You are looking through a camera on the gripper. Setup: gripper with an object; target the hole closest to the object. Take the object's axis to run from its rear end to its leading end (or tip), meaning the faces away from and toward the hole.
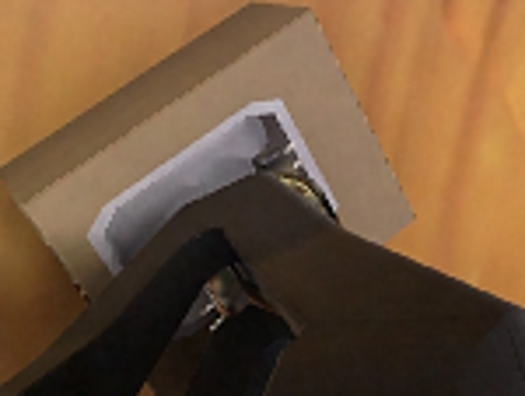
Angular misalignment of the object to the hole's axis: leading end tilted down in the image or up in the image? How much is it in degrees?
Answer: Down, 5 degrees
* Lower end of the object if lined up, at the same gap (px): (233, 229)
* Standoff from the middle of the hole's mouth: 4.9 mm
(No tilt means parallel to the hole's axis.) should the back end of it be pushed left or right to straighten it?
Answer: left
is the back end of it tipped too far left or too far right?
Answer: right
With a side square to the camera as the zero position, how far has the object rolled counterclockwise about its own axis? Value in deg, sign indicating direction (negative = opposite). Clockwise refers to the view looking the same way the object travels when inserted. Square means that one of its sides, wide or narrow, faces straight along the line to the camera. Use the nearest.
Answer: -35
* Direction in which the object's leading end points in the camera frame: [-0.54, -0.07, 0.84]
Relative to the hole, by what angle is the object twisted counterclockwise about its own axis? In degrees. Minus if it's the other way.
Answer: 1
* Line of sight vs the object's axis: 34 degrees
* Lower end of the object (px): (247, 232)
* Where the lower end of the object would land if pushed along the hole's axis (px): (234, 222)
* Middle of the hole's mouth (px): (220, 220)
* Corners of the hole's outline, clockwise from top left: (94, 223), (268, 101), (331, 217), (173, 338)
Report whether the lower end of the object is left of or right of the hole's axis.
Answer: Right
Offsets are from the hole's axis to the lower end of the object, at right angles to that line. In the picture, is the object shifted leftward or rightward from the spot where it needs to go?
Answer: It's shifted rightward.
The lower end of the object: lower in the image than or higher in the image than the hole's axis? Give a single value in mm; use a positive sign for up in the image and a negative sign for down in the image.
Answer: -0.7
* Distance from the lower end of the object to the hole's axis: 2.3 mm
